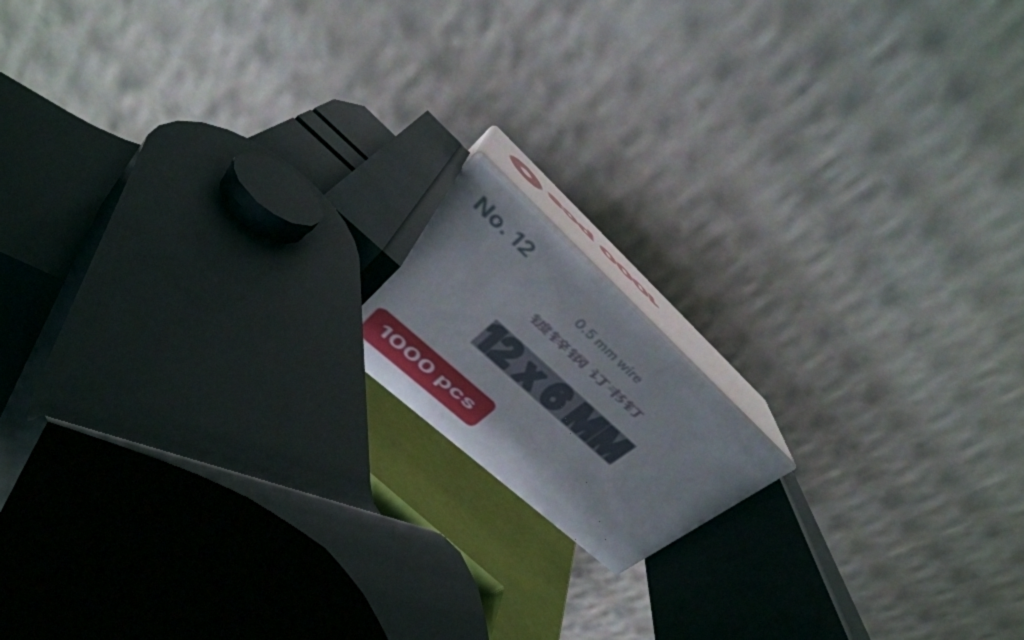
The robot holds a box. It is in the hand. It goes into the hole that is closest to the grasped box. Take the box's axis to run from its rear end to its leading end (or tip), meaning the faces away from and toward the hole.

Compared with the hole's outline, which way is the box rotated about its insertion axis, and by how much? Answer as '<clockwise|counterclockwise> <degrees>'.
counterclockwise 4

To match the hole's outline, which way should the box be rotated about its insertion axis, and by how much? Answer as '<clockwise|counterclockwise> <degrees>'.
clockwise 4

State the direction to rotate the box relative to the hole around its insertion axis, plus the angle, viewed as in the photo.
clockwise, 4°

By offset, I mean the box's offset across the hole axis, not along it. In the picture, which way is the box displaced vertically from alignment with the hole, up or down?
Up

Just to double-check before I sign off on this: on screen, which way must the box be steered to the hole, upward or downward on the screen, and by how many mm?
Downward, 2 mm

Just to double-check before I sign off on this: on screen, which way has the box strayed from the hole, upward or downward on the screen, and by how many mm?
Upward, 2 mm

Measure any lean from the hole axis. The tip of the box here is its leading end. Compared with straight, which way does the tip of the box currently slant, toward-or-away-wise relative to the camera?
Toward the camera

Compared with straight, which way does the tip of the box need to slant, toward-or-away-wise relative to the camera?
Away from the camera

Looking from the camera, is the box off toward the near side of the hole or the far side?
Far side

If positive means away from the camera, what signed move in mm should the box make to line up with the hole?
-1 mm

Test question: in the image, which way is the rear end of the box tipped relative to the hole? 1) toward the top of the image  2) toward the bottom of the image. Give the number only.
1
